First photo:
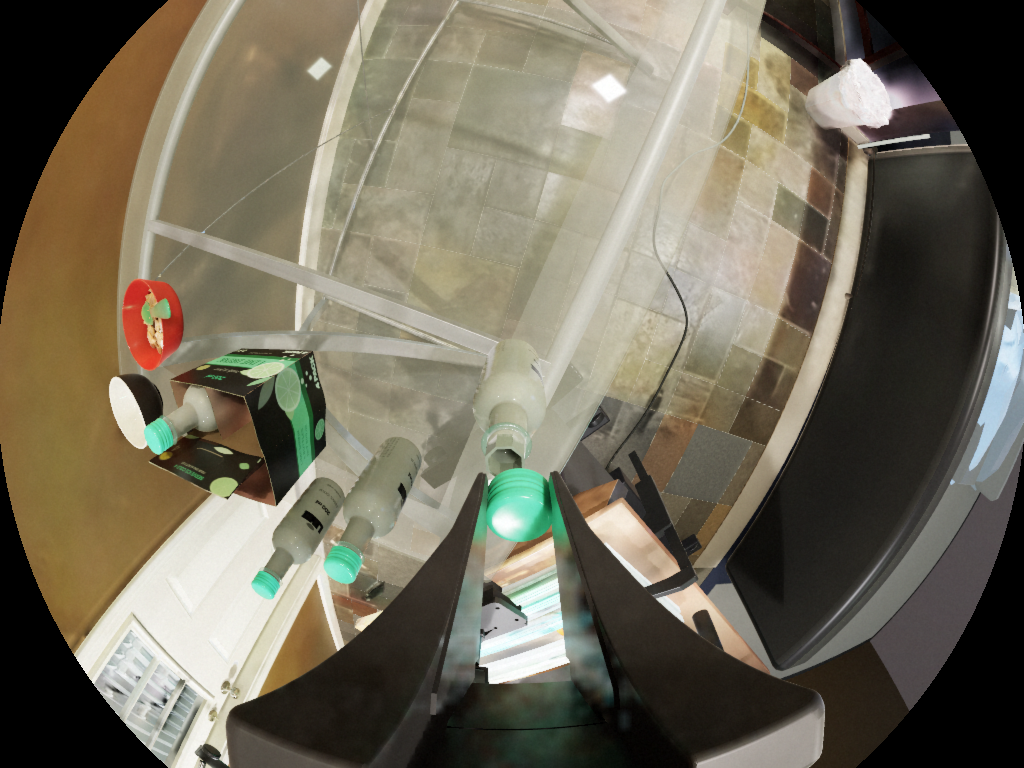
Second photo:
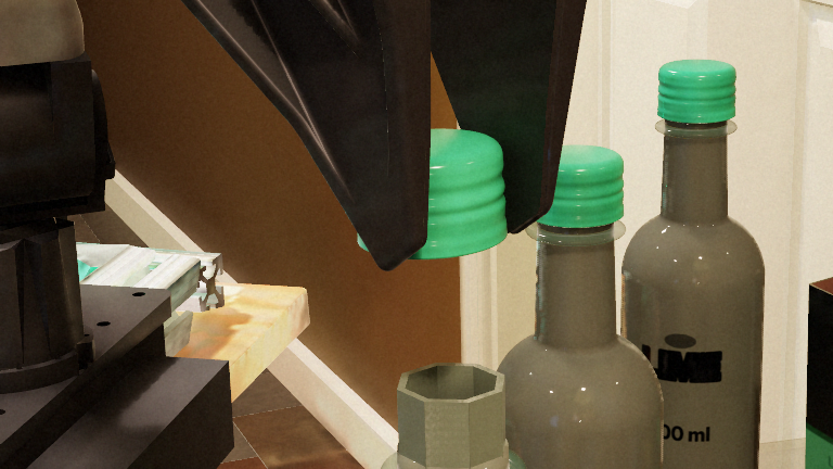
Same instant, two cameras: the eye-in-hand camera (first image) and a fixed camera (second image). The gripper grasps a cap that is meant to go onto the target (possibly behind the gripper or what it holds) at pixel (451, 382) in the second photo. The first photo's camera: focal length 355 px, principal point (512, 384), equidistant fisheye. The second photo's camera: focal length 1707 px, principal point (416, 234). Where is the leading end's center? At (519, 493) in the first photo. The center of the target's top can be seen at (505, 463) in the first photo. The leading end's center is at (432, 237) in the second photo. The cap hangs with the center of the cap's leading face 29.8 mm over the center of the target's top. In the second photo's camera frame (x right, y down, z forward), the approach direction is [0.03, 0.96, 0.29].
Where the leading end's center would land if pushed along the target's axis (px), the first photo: (519, 454)
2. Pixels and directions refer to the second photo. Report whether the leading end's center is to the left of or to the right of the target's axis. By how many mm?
Left, 2.7 mm
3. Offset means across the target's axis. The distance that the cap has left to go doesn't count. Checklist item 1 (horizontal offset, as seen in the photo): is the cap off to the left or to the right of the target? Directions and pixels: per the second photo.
Left
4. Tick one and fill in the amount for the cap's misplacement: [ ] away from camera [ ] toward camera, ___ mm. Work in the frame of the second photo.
Toward camera, 8.1 mm
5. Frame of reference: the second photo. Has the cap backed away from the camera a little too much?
No
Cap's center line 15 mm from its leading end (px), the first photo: (519, 518)
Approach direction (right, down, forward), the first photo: [0.03, -0.35, 0.94]
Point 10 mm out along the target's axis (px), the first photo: (504, 475)
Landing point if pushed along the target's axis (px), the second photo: (436, 399)
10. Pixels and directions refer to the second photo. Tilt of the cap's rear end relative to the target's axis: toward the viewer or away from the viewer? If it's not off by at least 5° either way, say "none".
none
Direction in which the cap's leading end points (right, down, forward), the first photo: [0.01, -0.37, 0.93]
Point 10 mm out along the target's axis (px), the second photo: (450, 330)
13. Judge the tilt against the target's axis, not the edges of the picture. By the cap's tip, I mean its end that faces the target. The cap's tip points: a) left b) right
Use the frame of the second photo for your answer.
b
